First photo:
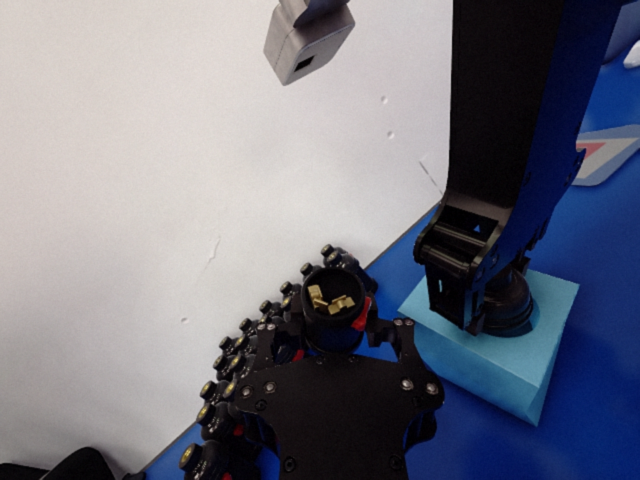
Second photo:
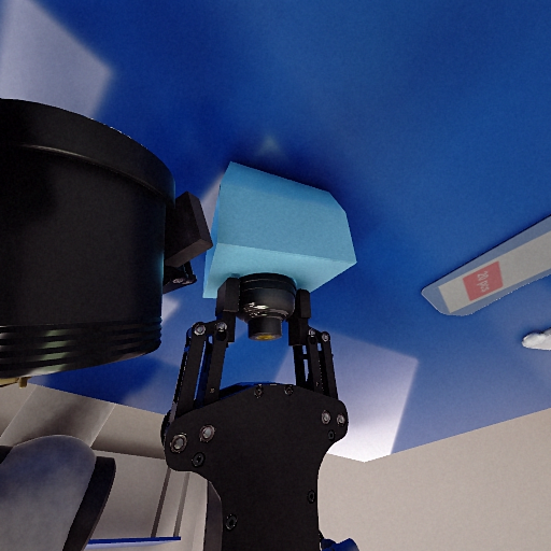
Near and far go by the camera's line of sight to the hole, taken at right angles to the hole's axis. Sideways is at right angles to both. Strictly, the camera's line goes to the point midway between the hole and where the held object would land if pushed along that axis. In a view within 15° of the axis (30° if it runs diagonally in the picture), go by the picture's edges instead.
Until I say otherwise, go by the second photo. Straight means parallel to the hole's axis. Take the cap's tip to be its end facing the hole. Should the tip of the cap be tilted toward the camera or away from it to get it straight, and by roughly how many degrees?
Toward the camera, 5°
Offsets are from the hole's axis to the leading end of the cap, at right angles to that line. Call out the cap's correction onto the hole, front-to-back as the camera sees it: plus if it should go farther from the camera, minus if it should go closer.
+2.8 mm
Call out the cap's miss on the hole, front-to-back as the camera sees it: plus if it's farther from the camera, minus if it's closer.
-2.8 mm
